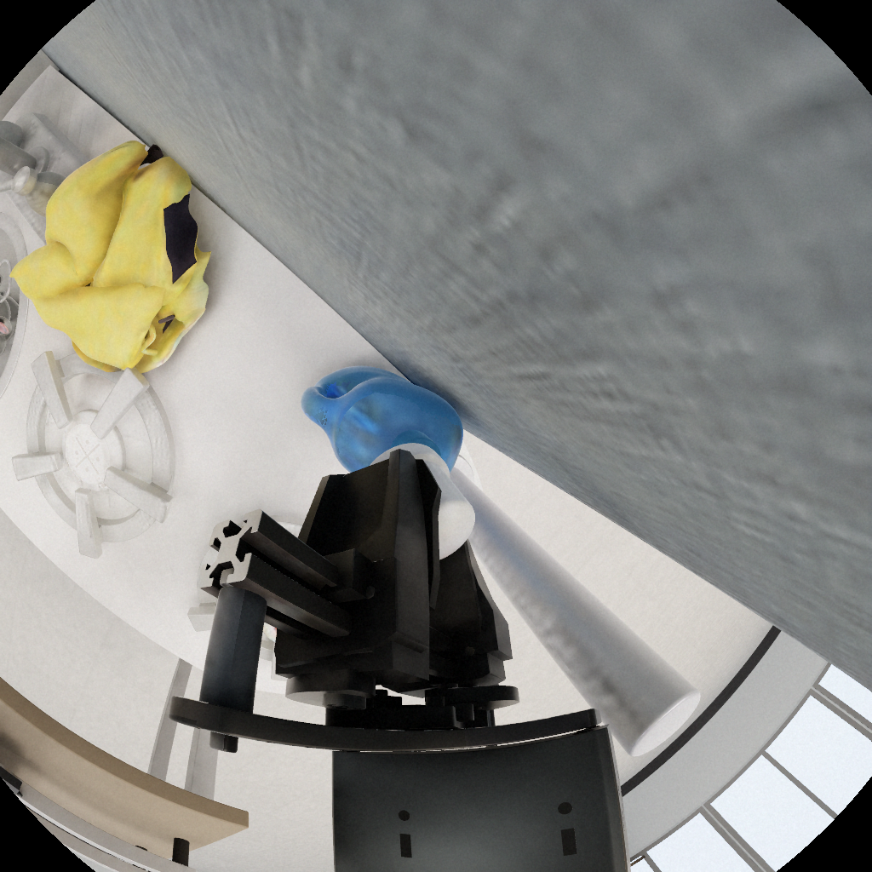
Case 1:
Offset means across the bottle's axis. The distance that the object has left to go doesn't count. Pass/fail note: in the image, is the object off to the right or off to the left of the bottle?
Off to the left
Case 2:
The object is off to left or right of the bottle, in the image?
Left
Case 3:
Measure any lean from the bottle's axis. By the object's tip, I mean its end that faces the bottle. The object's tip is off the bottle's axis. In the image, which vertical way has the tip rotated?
Up
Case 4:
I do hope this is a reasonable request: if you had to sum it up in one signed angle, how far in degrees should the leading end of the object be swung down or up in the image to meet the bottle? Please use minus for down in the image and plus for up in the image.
-16°
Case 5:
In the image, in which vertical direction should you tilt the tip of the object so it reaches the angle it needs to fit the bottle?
Down
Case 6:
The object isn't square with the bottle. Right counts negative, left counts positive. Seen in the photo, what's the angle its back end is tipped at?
-13°
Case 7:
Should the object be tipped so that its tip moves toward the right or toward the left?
Its tip should move toward the right.
